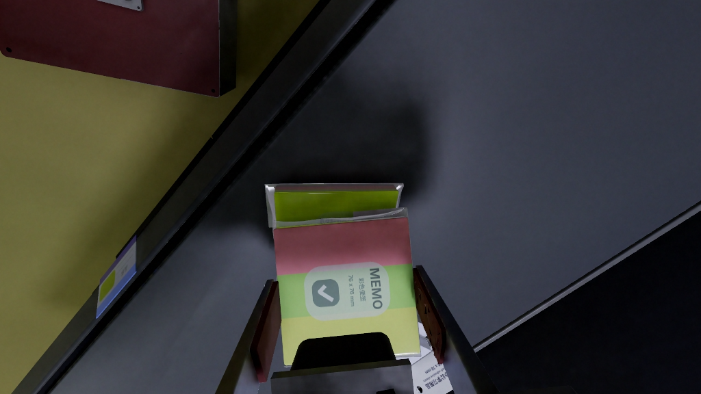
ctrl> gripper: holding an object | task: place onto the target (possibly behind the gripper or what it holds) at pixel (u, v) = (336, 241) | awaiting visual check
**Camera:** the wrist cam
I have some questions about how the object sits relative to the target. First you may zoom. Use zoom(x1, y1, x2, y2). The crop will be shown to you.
zoom(190, 84, 500, 394)
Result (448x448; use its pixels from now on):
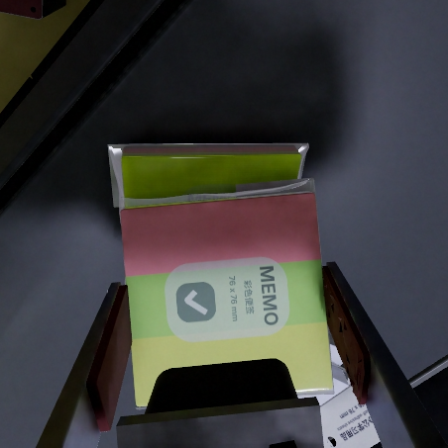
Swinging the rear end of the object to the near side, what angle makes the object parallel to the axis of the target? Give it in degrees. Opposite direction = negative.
-32
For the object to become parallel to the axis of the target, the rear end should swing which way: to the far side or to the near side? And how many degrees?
32° to the far side
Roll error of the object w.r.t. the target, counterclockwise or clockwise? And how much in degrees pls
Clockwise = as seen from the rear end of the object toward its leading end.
7° counterclockwise
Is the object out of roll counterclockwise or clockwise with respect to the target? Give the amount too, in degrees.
7° counterclockwise
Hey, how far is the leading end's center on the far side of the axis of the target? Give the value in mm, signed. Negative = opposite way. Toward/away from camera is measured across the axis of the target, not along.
11
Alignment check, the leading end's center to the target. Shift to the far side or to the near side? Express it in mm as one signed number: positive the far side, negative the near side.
-11
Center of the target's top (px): [211, 227]
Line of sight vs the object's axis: 18°
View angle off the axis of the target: 40°
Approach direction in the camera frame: [-0.17, -0.49, 0.86]
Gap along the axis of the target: 30 mm
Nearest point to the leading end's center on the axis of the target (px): [220, 274]
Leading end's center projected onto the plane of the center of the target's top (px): [218, 244]
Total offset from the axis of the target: 11 mm
